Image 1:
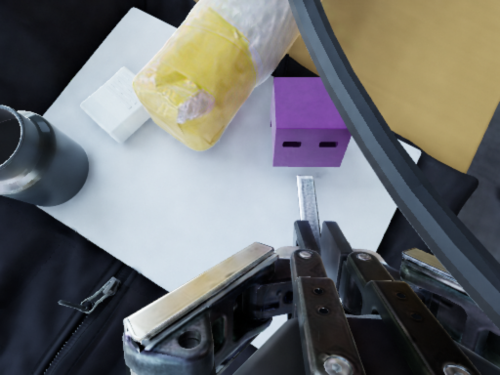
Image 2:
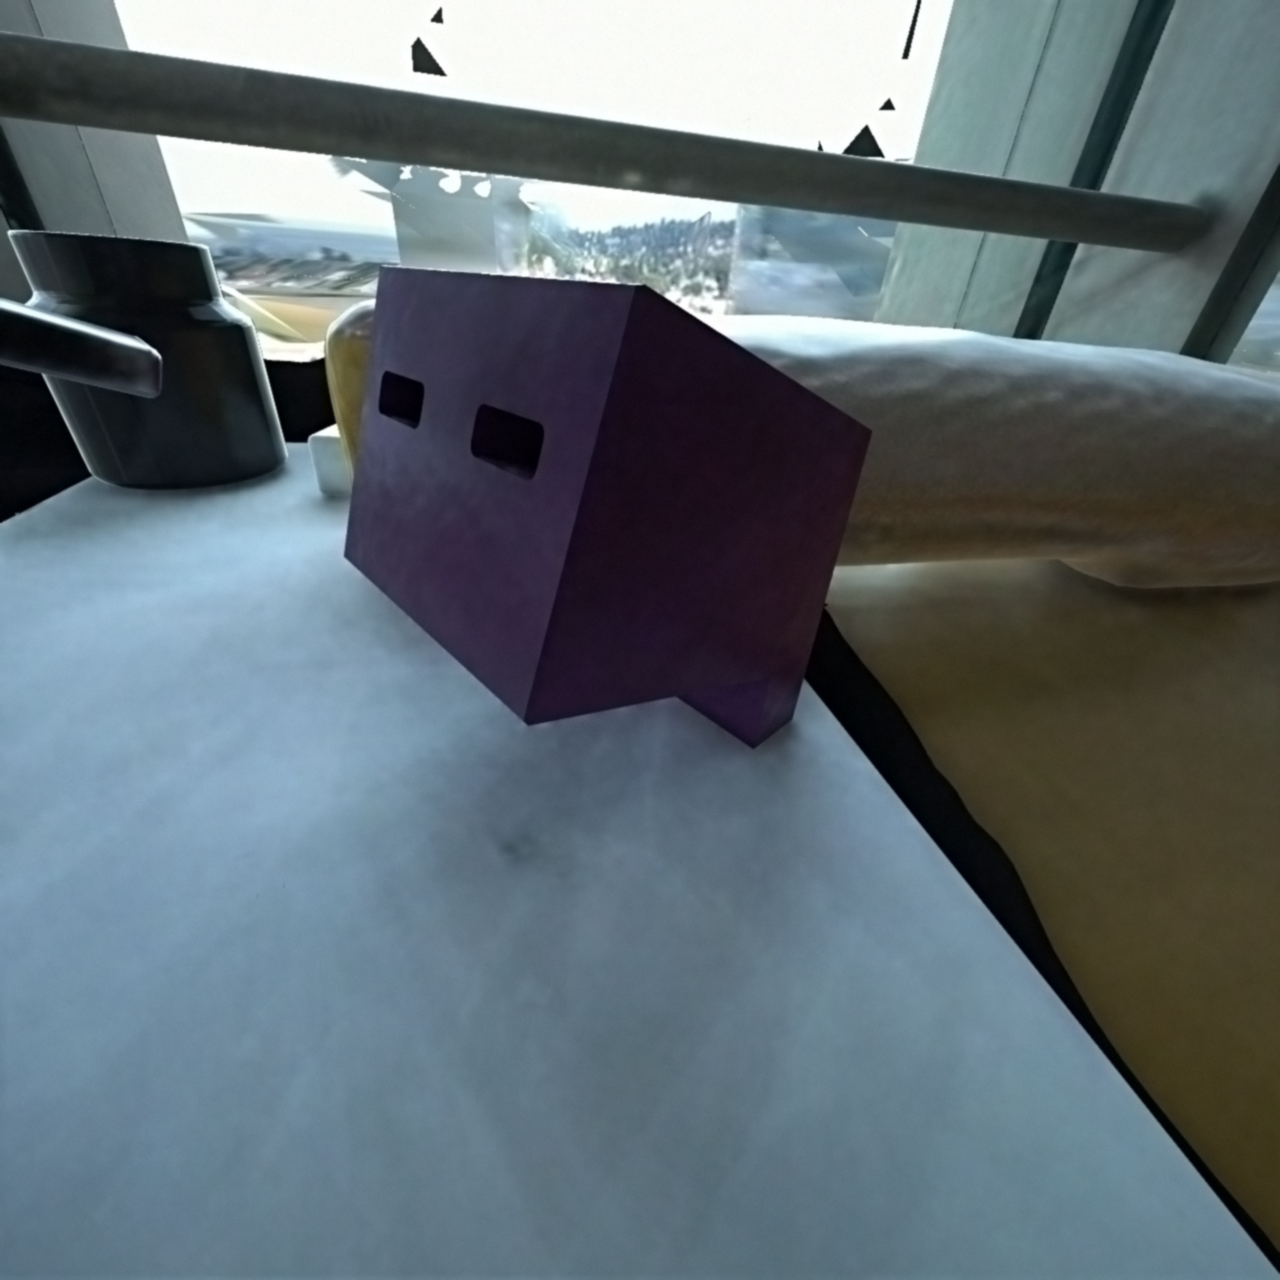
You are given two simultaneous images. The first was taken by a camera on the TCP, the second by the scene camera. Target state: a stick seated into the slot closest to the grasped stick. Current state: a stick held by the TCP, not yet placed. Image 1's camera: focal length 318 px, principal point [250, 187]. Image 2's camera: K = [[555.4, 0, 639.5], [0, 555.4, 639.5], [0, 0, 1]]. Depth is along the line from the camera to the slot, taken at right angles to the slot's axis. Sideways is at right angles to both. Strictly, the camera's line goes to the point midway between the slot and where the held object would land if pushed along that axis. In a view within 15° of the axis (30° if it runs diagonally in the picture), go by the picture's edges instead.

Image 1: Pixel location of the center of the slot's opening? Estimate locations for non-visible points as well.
[291, 144]

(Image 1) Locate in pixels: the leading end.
[304, 176]

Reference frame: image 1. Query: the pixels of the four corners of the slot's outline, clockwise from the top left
[282, 141], [301, 141], [300, 147], [282, 147]

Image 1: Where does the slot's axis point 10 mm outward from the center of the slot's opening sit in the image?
[292, 156]

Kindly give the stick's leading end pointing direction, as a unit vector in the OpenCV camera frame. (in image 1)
[0.01, -0.82, 0.57]

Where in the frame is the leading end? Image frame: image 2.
[154, 369]

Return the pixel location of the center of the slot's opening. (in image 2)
[400, 398]

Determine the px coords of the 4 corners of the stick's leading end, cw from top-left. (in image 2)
[145, 338], [167, 352], [165, 403], [144, 383]

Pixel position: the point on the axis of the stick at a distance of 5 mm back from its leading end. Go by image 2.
[72, 347]

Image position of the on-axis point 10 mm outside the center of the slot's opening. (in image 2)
[310, 374]

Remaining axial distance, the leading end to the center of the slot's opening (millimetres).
23.9 mm

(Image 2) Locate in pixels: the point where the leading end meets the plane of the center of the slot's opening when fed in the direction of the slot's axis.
[421, 432]

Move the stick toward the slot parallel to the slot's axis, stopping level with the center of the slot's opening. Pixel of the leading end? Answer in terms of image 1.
[301, 147]

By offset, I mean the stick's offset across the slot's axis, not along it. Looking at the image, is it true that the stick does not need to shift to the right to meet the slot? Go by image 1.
Yes

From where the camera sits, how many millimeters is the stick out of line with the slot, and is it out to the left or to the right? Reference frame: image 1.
6.4 mm, to the right

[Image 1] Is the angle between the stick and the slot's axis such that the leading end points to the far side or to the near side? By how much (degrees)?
far side, 1.4°

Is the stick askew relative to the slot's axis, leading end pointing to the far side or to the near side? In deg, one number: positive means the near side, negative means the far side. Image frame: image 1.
-1.4

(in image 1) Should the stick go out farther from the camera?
No

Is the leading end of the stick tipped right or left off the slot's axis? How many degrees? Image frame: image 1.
left, 0.5°
